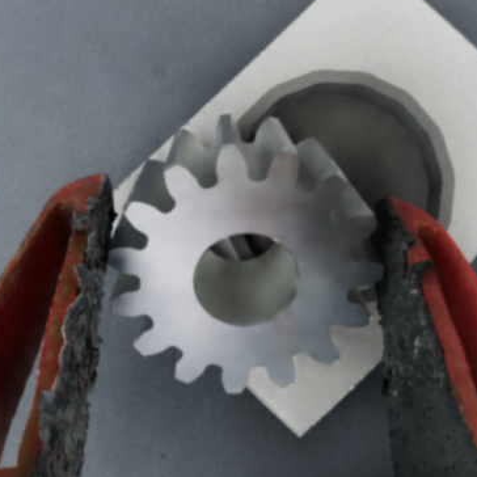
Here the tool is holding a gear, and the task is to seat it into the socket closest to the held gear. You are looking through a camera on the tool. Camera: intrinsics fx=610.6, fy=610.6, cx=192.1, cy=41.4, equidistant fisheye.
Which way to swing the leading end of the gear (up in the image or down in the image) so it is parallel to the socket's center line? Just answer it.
Down
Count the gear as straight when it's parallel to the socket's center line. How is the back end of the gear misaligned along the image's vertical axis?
Tilted down
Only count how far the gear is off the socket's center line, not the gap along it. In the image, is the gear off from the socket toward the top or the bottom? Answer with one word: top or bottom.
bottom
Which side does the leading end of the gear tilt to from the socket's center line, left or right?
Left
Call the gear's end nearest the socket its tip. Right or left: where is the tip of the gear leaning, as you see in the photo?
left
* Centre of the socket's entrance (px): (339, 186)
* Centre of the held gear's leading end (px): (239, 223)
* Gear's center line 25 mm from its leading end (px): (246, 280)
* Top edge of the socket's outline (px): (333, 81)
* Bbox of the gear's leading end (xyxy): [128, 113, 351, 320]
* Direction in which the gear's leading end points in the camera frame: [0.03, -0.05, 1.00]
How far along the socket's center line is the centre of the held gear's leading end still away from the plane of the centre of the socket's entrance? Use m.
Unclear from nearly end-on: about 0.000 to 0.010 m. A side view would settle it.
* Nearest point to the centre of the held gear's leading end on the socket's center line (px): (345, 181)
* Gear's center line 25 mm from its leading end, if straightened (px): (238, 215)
